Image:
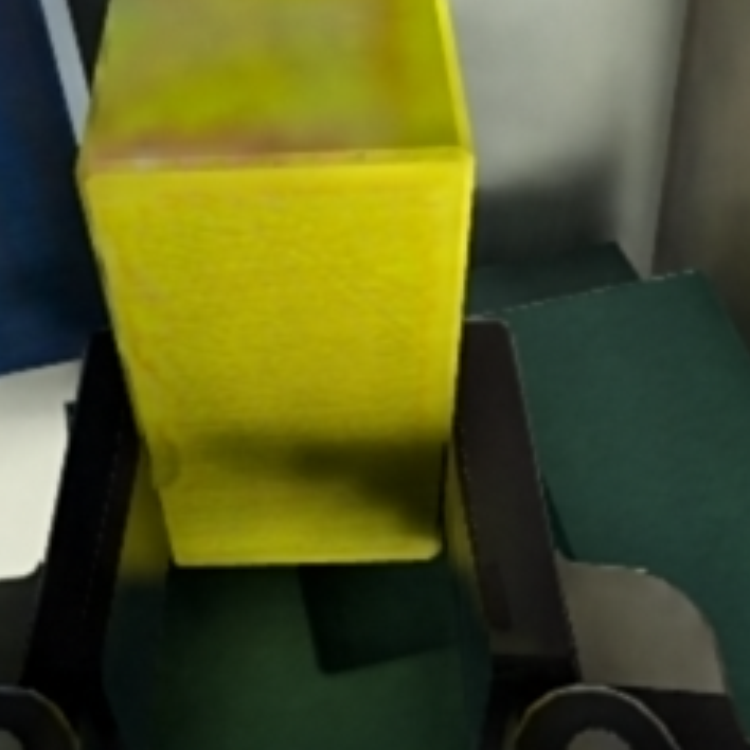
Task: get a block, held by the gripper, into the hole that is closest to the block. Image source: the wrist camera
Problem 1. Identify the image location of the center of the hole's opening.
(420, 512)
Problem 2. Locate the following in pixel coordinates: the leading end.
(303, 449)
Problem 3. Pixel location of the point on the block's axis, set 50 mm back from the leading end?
(276, 128)
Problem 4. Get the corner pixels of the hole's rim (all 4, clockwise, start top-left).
(266, 425), (505, 374), (595, 611), (319, 678)
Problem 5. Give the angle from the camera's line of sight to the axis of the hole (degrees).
23 degrees
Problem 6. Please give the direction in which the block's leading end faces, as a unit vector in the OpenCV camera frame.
[0.05, 0.74, 0.67]
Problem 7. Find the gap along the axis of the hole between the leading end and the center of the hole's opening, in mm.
5.9 mm
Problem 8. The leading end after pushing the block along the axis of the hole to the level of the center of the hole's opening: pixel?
(305, 472)
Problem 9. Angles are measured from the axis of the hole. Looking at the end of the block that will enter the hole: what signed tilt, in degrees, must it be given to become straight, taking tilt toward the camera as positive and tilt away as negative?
-6°
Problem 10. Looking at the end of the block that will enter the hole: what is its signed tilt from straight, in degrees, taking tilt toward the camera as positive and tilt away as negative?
6°
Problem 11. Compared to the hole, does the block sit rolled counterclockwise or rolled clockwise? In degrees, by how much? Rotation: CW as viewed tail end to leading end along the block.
Clockwise, 11 degrees
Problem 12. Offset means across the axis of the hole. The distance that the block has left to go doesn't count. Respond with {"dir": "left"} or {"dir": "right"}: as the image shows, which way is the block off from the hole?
{"dir": "left"}
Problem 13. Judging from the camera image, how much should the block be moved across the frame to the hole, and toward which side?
13.3 mm toward the right
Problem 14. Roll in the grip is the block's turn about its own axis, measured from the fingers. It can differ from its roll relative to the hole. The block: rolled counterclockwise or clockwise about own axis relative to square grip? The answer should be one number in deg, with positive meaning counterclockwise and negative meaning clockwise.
1
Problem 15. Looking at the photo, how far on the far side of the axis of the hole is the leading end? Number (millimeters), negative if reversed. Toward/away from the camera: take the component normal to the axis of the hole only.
4.9
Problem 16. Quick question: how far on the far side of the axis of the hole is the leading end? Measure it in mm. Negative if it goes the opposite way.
4.9
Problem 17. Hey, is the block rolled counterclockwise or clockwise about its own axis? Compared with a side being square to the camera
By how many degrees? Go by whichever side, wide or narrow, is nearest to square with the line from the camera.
Clockwise, 4 degrees
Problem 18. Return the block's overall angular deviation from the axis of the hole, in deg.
6 degrees
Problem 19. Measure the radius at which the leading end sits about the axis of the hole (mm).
14.1 mm
